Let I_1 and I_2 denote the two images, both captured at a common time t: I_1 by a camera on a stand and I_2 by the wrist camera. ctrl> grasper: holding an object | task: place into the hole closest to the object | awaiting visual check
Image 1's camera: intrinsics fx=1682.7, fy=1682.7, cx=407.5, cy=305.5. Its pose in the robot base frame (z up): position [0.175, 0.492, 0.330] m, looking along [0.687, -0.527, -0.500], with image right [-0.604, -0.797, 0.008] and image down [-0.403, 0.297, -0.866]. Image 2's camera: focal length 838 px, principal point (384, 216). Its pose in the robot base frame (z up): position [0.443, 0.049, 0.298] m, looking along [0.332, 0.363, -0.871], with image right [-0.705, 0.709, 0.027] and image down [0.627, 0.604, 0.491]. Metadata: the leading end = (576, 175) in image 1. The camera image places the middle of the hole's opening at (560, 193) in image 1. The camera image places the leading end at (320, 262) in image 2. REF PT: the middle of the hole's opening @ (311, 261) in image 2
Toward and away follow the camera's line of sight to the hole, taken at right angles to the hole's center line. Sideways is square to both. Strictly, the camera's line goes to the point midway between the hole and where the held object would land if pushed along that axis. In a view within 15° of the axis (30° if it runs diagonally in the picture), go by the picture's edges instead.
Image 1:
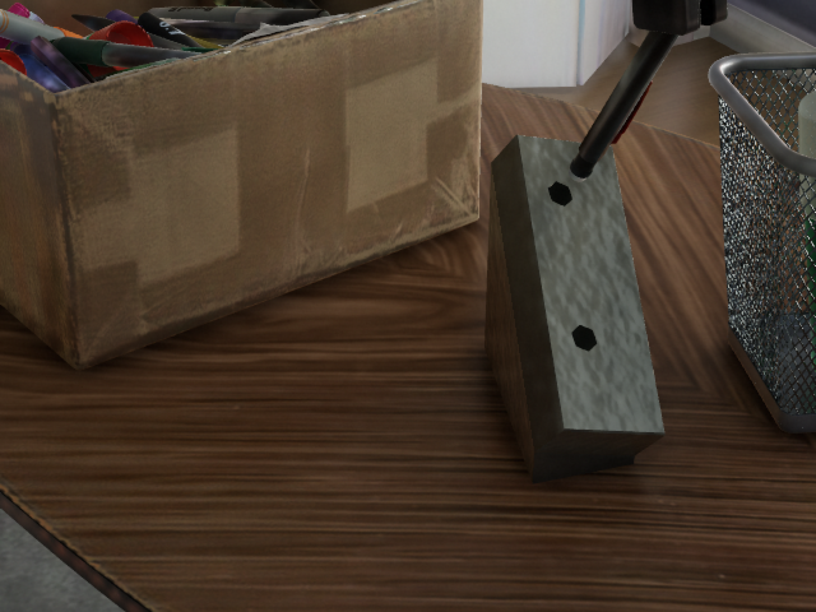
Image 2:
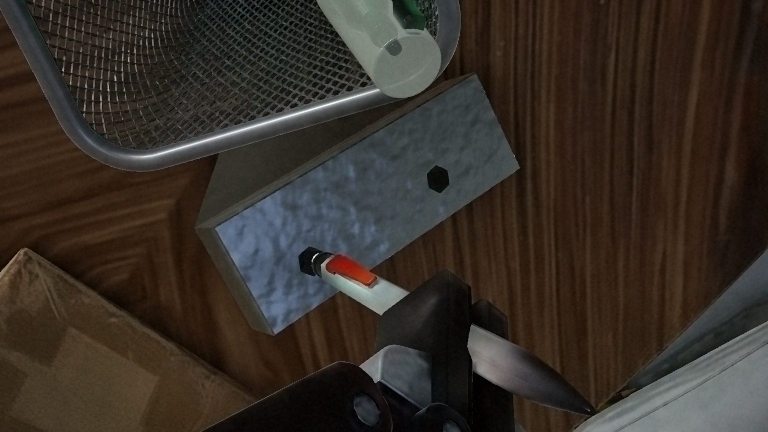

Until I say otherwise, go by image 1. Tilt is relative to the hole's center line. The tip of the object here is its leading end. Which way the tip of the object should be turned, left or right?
It should be turned to the left.
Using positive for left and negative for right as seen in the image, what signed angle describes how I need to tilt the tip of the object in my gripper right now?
9.5°
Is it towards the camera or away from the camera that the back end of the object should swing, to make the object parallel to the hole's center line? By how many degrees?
towards, 2.8°
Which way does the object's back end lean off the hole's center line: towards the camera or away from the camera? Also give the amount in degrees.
away, 2.8°
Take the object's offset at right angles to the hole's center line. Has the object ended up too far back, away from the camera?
Yes
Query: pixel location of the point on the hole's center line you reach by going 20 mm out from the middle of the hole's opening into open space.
(588, 165)
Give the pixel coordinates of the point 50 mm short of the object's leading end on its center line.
(636, 78)
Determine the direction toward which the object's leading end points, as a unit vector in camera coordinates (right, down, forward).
[-0.30, 0.55, 0.78]
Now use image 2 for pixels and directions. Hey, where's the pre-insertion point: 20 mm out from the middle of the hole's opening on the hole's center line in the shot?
(338, 263)
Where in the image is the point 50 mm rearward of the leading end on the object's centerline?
(384, 297)
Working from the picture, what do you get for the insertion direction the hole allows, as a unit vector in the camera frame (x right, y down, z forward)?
[-0.47, 0.02, 0.88]
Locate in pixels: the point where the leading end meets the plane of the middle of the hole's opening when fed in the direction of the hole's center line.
(306, 261)
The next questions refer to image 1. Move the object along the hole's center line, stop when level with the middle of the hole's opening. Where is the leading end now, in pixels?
(561, 190)
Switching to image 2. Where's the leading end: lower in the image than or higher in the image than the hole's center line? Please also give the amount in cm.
lower, 0.02 cm
